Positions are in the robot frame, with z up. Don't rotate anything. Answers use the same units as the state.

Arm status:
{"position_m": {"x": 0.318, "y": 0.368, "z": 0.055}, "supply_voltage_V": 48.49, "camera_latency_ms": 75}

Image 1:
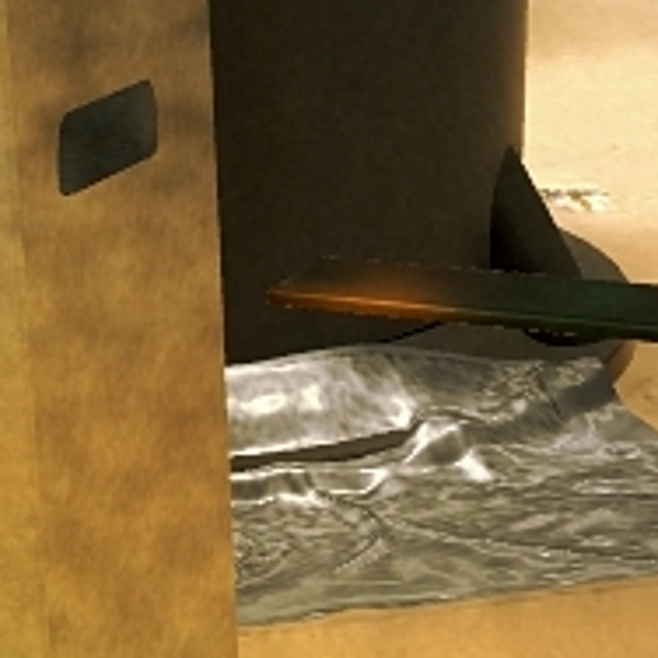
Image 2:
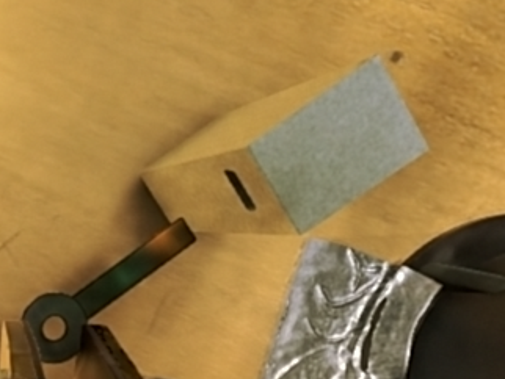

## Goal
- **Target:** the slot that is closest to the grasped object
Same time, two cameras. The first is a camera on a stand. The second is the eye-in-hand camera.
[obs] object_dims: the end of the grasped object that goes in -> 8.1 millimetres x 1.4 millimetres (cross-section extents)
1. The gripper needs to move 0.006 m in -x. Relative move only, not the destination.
{"x": -0.006, "y": 0.000, "z": 0.000}
